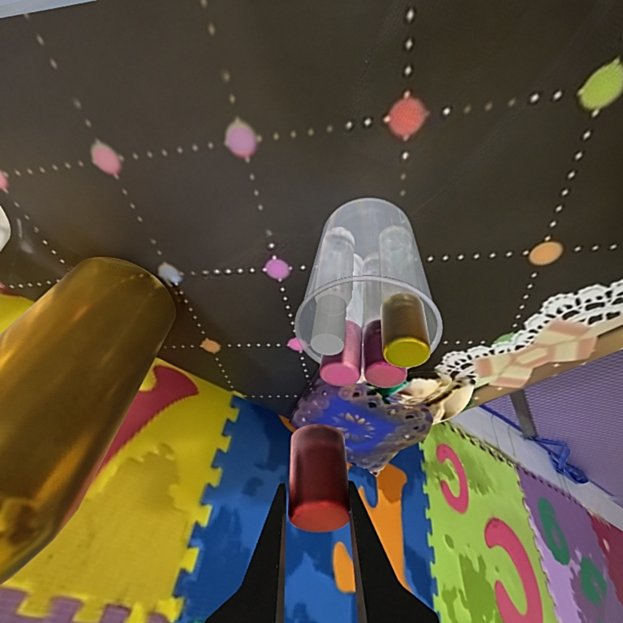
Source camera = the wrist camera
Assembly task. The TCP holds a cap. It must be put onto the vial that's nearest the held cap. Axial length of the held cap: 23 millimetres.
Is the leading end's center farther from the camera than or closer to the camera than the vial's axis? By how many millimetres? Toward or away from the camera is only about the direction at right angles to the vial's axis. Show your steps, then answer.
Leading end at (317, 439), vial at (327, 344)
Gap along the axis ≈ 33.5 mm
Pushed straight on, it lands at (326, 355)
Its miss has a component of 11.0 px farther from the camera
Scale that way ≈ 1.65 px/mm
Offset = 11.0 / 1.65 = 6.7 mm
=> farther, 6.7 mm
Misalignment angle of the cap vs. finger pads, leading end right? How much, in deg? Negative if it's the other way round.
0
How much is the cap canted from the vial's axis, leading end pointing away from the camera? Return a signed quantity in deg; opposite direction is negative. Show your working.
Leading end at (317, 439)
20 mm back along its center line: (319, 506)
If it were straight, that would be at (309, 510)
The difference has a component of 3.7 px closer to the camera
At about 1.08 px/mm, that's 3.7 / 1.08 = 3.4 mm
Its rear end leans asin(3.4 / 20) = 10° that way, so its leading end points farther from the camera
=> 10
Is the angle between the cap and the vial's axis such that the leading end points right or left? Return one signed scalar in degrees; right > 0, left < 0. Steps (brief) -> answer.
Leading end at (317, 439)
20 mm back along its center line: (319, 506)
If it were straight, that would be at (309, 510)
The difference has a component of 9.2 px right
At about 3.71 px/mm, that's 9.2 / 3.71 = 2.5 mm
Its rear end leans asin(2.5 / 20) = 7° that way, so its leading end points left
=> -7
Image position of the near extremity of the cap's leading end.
(318, 423)
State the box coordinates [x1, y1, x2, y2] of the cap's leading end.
[291, 423, 344, 455]
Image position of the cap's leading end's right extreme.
(344, 440)
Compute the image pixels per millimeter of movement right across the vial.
2.7
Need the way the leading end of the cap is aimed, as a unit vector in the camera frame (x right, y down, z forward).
[-0.01, -0.58, 0.82]
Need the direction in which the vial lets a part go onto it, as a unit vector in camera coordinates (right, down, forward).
[0.12, -0.70, 0.70]
